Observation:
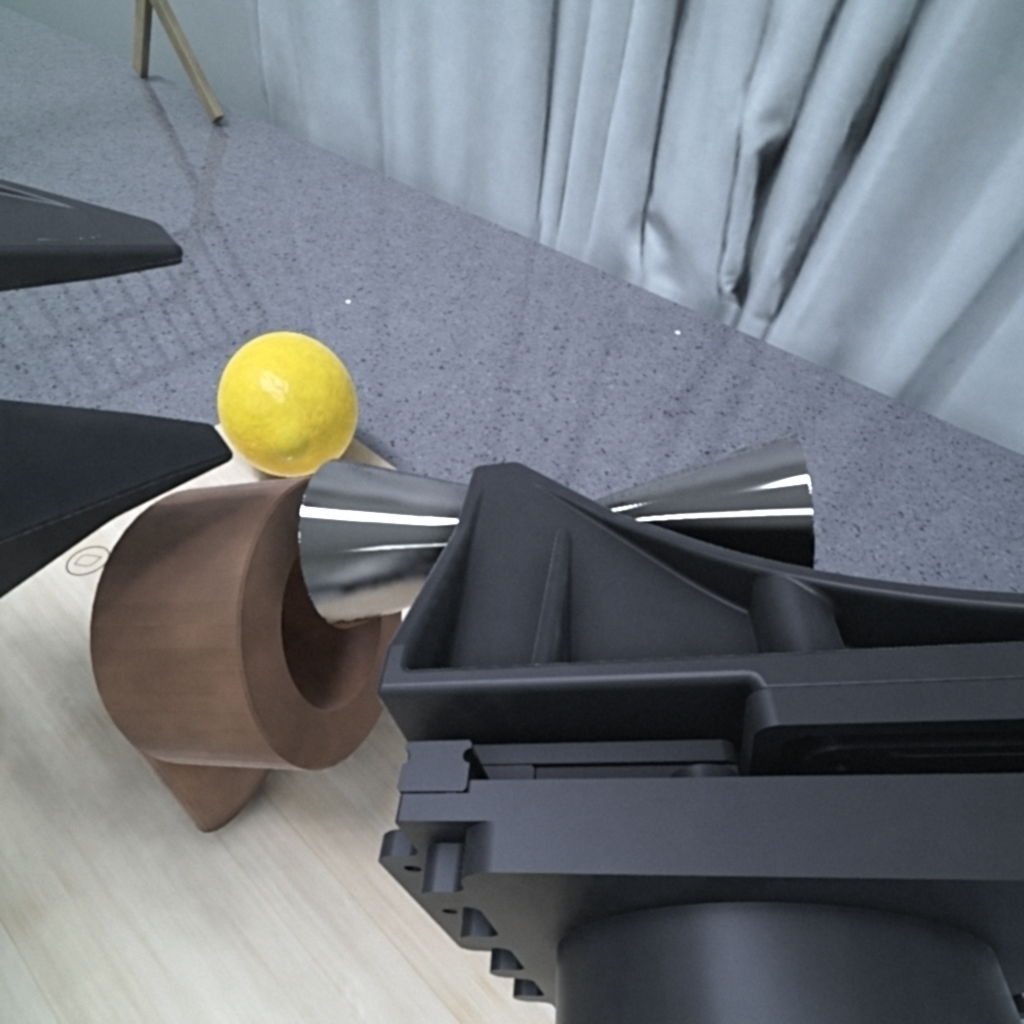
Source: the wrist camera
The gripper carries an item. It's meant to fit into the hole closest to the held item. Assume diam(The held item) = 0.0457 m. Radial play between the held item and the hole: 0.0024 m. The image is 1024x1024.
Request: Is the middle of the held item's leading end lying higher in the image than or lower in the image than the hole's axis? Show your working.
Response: Leading end at (343, 542), hole at (337, 617)
Gap along the axis ≈ 7.2 mm
Pushed straight in, it lands at (320, 544)
Its miss has a component of 73.6 px toward the top of the picture
Scale that way ≈ 3.61 px/mm
Offset = 73.6 / 3.61 = 20.4 mm
Answer: Higher
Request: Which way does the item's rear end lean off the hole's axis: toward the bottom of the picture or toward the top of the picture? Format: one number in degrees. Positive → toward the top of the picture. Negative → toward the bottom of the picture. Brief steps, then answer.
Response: Leading end at (343, 542)
50 mm back along its center line: (523, 531)
If it were straight, that would be at (520, 531)
The difference has a component of 0.1 px toward the top of the picture
At about 3.98 px/mm, that's 0.1 / 3.98 = 0.0 mm
Its rear end leans asin(0.0 / 50) = 0° that way
Answer: 0
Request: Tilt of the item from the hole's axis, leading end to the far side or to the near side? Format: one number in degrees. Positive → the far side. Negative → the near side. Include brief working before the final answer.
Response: If it were straight, the item would be seen about 58° from end-on
It's seen about 62° from end-on
Its rear end leans 62 - 58 = 4° to the far side, so its leading end points to the near side
Answer: -4
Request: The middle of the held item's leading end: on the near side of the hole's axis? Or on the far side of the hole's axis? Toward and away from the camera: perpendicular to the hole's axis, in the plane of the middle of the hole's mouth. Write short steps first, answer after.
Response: Leading end at (343, 542), hole at (337, 617)
Gap along the axis ≈ 7.2 mm
Pushed straight in, it lands at (320, 544)
Its miss has a component of 16.3 px to the near side
Scale that way ≈ 2.03 px/mm
Offset = 16.3 / 2.03 = 8.0 mm
Answer: Near side
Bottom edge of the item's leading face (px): (345, 628)
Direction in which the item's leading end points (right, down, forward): [-0.97, 0.07, 0.22]
